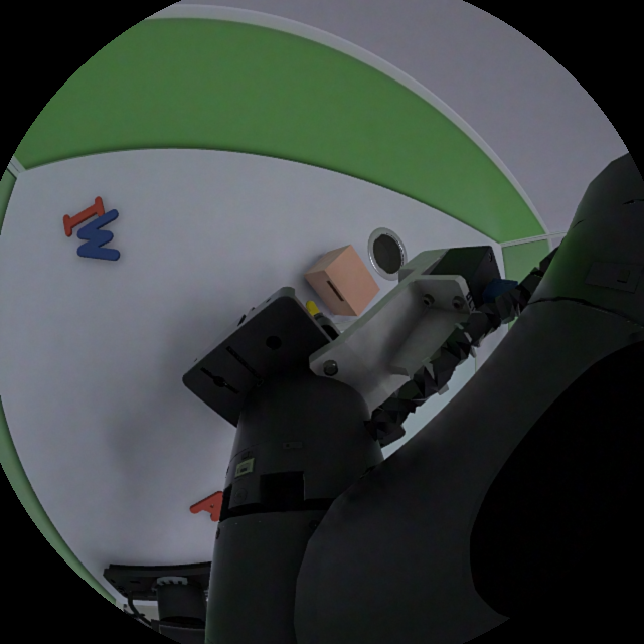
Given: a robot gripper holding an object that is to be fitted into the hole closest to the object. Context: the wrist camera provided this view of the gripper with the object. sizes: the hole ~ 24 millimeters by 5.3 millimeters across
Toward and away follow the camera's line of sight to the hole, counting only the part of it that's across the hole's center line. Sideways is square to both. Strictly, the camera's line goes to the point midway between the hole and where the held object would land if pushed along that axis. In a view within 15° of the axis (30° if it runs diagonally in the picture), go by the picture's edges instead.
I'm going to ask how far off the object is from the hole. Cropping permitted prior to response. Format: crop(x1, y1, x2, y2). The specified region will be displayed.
crop(270, 220, 380, 330)
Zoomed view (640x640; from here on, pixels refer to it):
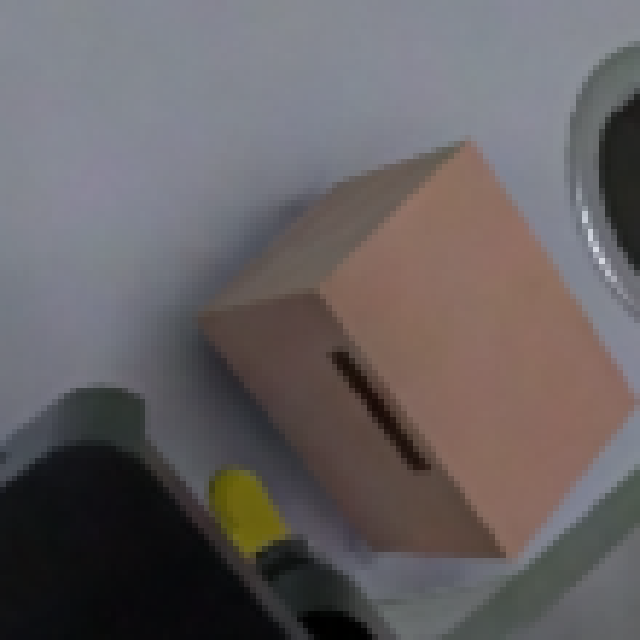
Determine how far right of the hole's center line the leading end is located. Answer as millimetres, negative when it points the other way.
-1
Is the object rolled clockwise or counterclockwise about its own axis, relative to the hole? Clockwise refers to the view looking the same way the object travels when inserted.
clockwise
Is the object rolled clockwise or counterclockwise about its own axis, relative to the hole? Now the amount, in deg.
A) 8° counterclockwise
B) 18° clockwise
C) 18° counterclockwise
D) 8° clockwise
B
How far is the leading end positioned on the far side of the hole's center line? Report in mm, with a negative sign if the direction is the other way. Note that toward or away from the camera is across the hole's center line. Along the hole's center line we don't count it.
0
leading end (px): [276, 516]
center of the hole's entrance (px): [380, 412]
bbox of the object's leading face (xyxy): [237, 460, 314, 570]
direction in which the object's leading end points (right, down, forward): [0.63, -0.70, 0.35]
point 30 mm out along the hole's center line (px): [253, 550]
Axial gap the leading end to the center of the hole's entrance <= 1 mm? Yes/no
no
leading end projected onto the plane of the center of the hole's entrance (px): [375, 409]
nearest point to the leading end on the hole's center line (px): [281, 519]
